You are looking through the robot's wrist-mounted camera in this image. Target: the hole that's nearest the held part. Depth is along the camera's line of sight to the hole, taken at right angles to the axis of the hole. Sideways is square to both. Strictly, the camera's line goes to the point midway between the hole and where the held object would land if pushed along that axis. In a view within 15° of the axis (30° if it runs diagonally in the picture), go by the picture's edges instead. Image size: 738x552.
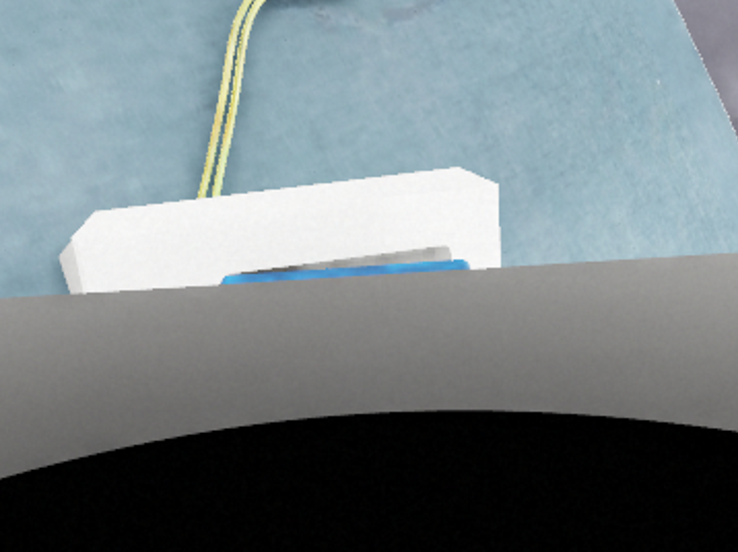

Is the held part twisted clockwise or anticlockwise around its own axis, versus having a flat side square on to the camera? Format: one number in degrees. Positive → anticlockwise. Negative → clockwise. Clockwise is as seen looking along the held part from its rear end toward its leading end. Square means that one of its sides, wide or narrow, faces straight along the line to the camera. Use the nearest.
+3

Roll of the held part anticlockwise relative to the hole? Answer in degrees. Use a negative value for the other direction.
0

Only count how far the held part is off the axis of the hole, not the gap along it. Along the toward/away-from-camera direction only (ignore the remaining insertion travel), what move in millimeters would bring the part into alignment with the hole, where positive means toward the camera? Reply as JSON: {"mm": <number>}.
{"mm": -3.3}

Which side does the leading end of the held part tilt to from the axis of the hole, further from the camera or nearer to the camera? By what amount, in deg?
8 degrees nearer

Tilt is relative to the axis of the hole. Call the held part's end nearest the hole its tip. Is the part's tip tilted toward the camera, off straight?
Yes.
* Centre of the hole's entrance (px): [349, 366]
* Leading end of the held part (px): [352, 372]
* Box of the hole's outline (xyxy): [221, 244, 461, 480]
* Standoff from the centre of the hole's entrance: 12.4 mm
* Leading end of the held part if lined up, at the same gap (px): [355, 383]
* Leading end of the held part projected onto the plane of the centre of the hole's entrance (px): [346, 355]
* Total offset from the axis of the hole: 3.3 mm
